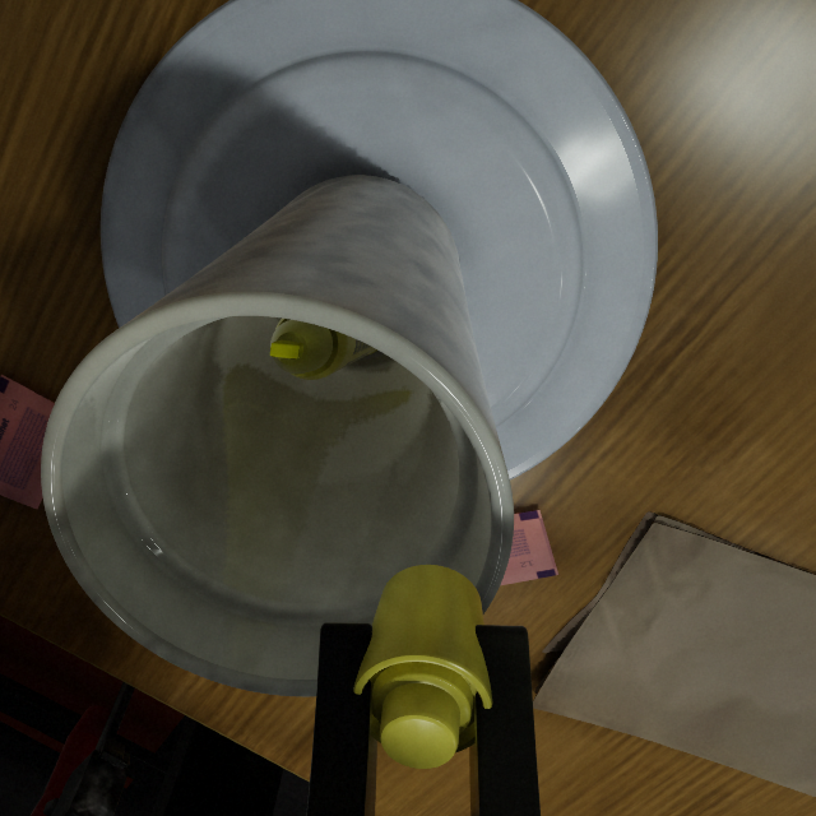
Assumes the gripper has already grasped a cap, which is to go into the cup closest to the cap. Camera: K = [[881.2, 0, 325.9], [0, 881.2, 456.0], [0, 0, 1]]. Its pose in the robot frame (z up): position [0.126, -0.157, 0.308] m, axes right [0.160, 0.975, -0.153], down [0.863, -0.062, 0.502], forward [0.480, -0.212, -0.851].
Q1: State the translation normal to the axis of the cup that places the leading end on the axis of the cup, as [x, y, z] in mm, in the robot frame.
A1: [2.3, -32.1, 0.0]
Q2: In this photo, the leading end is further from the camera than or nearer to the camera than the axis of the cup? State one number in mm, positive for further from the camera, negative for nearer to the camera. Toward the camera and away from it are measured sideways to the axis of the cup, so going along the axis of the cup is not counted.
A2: -13
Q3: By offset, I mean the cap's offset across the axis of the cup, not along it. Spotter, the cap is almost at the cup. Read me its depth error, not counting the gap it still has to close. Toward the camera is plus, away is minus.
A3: +13 mm
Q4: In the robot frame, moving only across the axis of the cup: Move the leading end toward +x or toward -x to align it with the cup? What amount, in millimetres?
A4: +x, 2 mm
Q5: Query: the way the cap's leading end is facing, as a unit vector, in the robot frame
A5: [0.01, 0.00, -1.00]
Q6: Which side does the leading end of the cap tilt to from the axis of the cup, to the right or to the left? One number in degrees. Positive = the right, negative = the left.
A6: 0
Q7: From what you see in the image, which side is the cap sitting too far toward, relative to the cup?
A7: The right
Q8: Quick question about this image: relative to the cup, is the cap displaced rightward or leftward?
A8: It's displaced rightward.
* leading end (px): [430, 604]
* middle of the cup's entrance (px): [268, 522]
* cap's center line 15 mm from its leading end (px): [424, 674]
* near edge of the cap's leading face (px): [443, 565]
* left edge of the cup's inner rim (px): [56, 473]
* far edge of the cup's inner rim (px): [242, 678]
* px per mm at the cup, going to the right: 5.3
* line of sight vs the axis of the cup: 37 deg
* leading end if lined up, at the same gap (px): [232, 621]
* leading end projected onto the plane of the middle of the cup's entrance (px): [439, 503]
